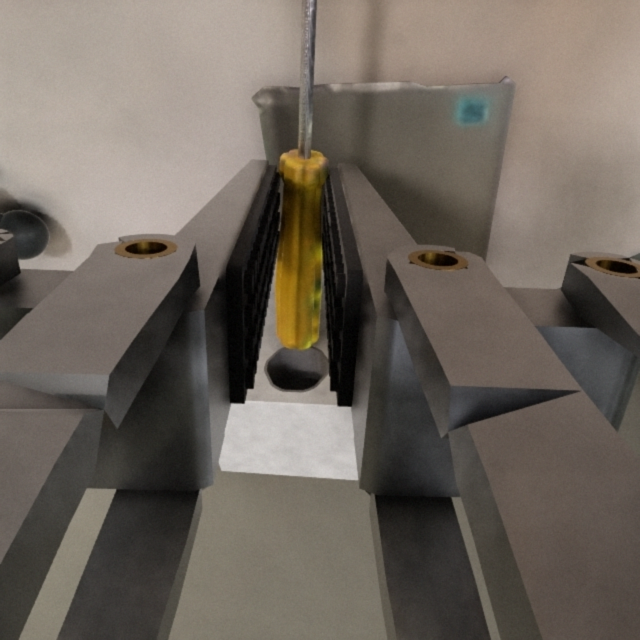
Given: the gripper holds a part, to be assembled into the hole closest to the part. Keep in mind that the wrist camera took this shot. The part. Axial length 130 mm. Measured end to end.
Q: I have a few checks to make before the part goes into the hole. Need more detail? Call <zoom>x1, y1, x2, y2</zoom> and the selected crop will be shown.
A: <zoom>170, 220, 420, 470</zoom>
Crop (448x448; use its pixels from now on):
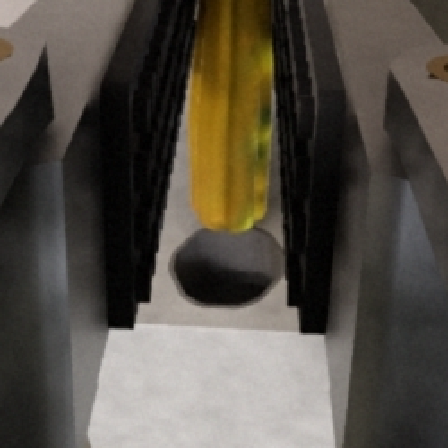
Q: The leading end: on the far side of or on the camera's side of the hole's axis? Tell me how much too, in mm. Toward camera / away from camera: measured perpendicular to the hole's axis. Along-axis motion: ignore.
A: far side, 8.6 mm
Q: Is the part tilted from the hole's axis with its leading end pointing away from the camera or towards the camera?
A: towards
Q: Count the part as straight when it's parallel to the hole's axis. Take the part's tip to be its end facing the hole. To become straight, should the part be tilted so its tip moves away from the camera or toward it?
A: It should be tilted so its tip moves away from the camera.
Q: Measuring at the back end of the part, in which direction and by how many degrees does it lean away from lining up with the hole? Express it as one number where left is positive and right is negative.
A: -7°
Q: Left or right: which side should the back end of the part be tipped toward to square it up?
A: Left
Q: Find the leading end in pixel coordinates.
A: (228, 214)
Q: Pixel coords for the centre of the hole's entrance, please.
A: (227, 262)
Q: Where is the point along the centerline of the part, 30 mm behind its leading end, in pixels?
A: (233, 65)
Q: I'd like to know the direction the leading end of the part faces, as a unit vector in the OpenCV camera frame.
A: [-0.05, 0.77, 0.64]
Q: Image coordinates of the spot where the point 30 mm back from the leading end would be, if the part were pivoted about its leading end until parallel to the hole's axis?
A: (209, 71)
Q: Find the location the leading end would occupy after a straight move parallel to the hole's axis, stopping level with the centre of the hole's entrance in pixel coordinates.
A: (230, 225)
